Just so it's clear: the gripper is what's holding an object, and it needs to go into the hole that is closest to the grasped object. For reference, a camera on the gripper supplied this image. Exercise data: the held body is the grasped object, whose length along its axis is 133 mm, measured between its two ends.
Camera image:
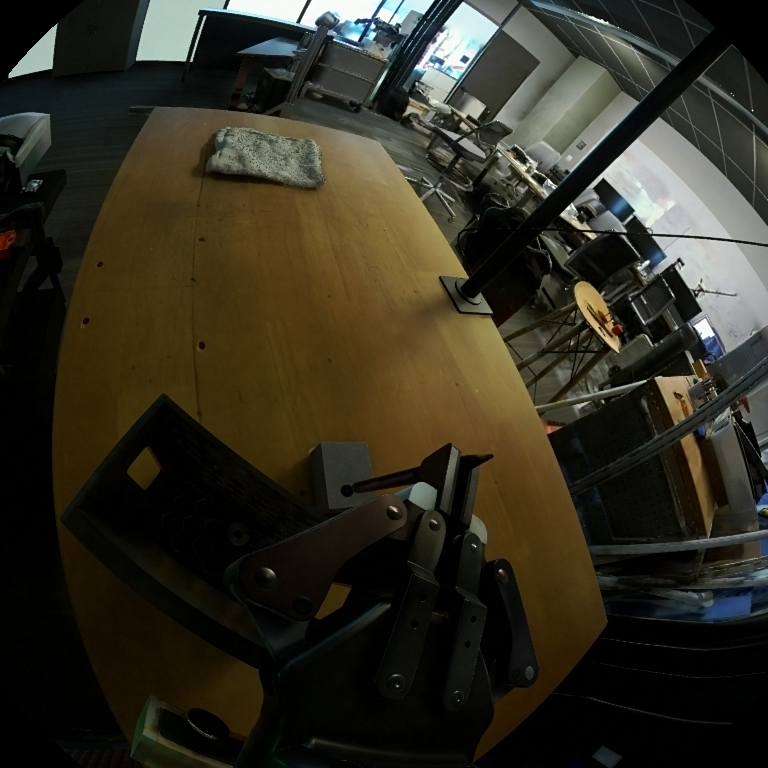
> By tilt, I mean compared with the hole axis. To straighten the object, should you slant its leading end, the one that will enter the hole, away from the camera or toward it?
toward

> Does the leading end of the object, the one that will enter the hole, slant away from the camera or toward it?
away

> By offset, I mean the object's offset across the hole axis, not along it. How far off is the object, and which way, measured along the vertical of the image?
1.4 mm toward the bottom

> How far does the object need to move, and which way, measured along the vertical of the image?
1.4 mm toward the top

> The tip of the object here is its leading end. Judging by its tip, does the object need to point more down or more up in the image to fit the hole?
down

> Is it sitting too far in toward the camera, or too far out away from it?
Too far in toward the camera

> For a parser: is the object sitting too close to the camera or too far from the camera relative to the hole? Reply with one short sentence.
It is too close to the camera.

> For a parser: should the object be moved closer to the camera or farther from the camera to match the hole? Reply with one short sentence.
It should be moved farther from the camera.
